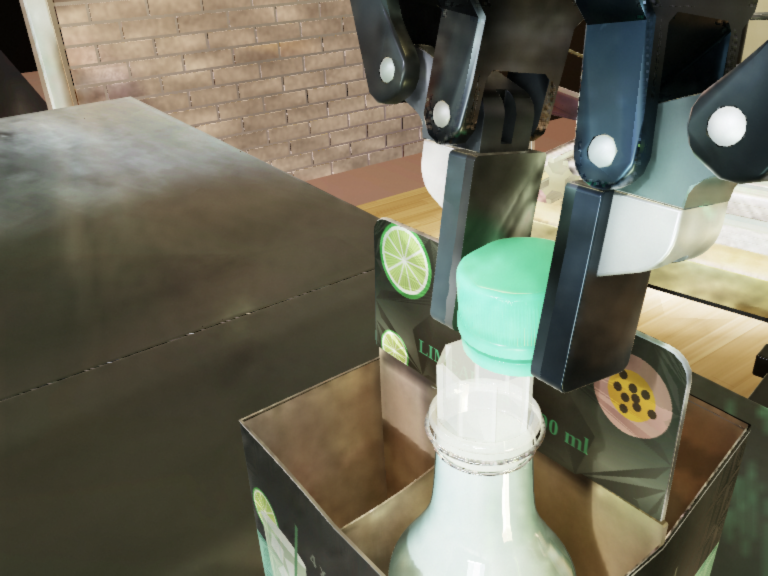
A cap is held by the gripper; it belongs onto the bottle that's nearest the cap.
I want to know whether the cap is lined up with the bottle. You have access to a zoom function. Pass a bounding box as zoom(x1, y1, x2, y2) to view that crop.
zoom(370, 130, 690, 450)
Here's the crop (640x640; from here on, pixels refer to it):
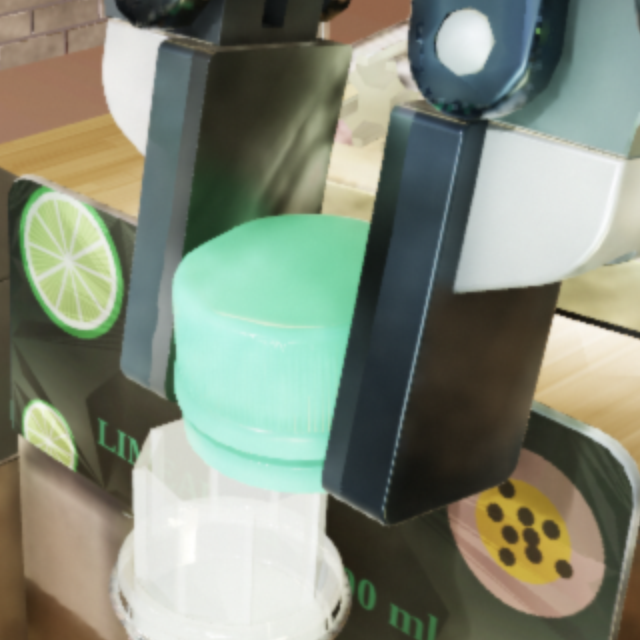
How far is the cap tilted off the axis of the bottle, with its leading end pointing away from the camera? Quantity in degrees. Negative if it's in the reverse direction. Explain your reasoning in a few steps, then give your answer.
If it were straight, the cap would be seen about 58° from end-on
It's seen about 55° from end-on
Its back end leans 58 - 55 = 3° closer to the camera, so its leading end points farther from the camera
=> +3
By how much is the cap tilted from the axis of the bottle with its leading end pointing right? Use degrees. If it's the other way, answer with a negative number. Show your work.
Leading end at [304, 419]
10 mm back along its center line: [302, 338]
If it were straight, that would be at [309, 335]
The difference has a component of 6.4 px left
At about 10.15 px/mm, that's 6.4 / 10.15 = 0.6 mm
Its back end leans asin(0.6 / 10) = 3° that way, so its leading end points right
=> +3
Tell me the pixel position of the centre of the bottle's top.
[230, 461]
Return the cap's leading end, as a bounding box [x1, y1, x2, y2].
[184, 355, 429, 494]
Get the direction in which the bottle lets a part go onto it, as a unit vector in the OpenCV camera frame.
[0.05, 0.88, 0.46]
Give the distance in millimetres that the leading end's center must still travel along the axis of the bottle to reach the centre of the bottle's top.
5.3 mm
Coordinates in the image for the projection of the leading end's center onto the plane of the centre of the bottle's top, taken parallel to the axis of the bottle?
[302, 461]
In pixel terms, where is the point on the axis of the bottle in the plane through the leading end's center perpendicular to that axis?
[231, 419]
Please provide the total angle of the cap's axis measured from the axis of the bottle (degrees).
5 degrees
